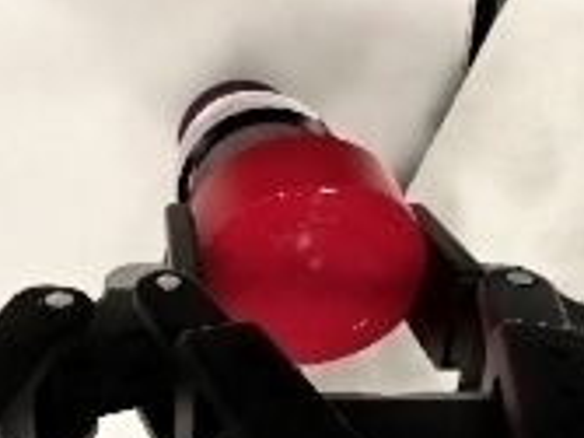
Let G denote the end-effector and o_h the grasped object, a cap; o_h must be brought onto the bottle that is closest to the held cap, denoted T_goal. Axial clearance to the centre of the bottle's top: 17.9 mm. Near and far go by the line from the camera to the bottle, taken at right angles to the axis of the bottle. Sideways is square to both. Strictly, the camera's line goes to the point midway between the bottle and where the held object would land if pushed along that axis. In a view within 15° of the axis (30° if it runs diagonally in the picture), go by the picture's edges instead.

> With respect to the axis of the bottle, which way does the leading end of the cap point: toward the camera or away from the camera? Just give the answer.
toward
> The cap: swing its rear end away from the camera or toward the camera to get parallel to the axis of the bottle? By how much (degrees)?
toward, 20°
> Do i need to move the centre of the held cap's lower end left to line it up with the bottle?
yes
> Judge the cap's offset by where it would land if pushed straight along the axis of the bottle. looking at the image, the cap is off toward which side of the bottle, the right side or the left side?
the right side
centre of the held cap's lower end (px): (292, 228)
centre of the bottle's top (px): (270, 206)
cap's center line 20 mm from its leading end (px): (309, 285)
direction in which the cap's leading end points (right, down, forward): [-0.03, -0.60, 0.80]
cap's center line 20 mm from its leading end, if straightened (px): (306, 254)
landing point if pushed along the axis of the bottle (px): (281, 209)
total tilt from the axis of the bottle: 21°
